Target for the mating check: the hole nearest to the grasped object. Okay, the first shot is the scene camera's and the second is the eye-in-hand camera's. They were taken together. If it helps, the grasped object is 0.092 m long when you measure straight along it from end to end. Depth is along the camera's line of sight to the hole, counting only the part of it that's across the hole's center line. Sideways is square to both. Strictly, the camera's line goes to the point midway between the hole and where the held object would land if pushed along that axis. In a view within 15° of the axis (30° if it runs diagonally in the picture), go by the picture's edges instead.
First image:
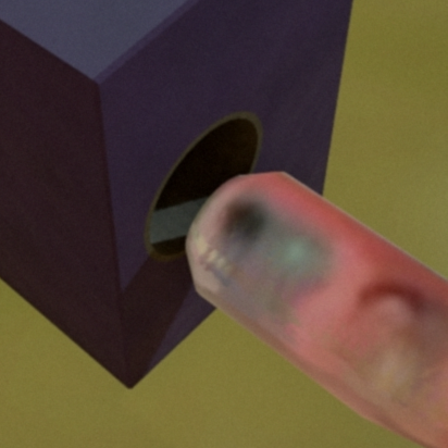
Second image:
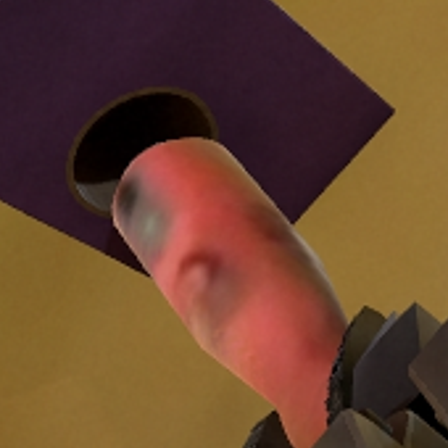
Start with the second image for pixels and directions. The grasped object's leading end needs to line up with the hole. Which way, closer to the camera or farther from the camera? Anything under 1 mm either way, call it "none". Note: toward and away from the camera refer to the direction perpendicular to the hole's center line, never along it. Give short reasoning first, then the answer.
The second image: leading end at [164, 177], hole at [145, 154]
The first image: leading end at [218, 216], hole at [205, 187]
Let g be the gap along the axis, d the offset away from the second image's camera, and s the offset to the right in the second image
s ≈ 0.1 mm
In the second image it looks 4.9 mm out along the axis: 0.7 g + 0.72 d = 4.9
In the first image it looks 4.0 mm out along the axis: 0.93 g + 0.28 d + 0.25 s = 4.0
Solving: g = 3.1 mm, d = 3.7 mm
=> closer

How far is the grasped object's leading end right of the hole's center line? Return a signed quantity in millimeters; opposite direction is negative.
0.1
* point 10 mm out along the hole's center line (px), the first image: [259, 224]
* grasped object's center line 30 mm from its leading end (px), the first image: [393, 343]
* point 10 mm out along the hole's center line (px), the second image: [172, 188]
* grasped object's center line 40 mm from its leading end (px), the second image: [286, 338]
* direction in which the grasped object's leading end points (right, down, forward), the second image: [-0.48, -0.55, 0.69]
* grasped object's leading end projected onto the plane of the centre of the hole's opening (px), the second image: [155, 166]
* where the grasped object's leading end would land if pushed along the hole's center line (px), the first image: [201, 204]

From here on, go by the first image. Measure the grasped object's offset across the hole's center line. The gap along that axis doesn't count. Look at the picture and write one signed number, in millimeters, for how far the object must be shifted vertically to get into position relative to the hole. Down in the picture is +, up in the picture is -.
-2.4 mm

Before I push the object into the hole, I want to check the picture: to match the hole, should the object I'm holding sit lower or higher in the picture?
higher
